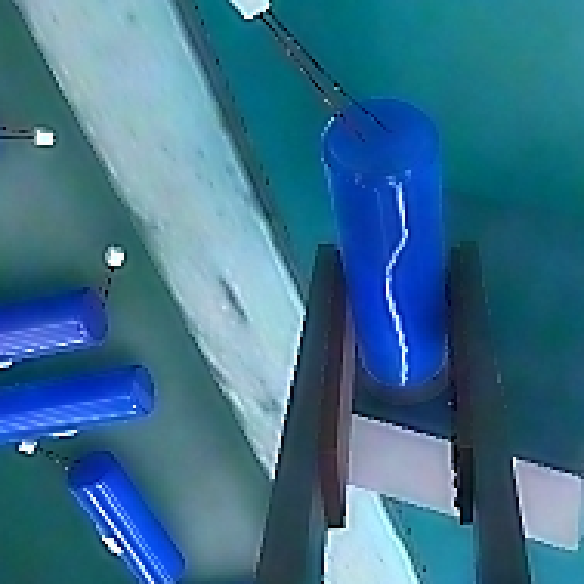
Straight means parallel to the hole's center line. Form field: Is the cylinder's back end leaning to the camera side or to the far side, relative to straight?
The back end leans 16° to the camera side.
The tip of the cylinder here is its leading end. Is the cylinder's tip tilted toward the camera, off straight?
No.
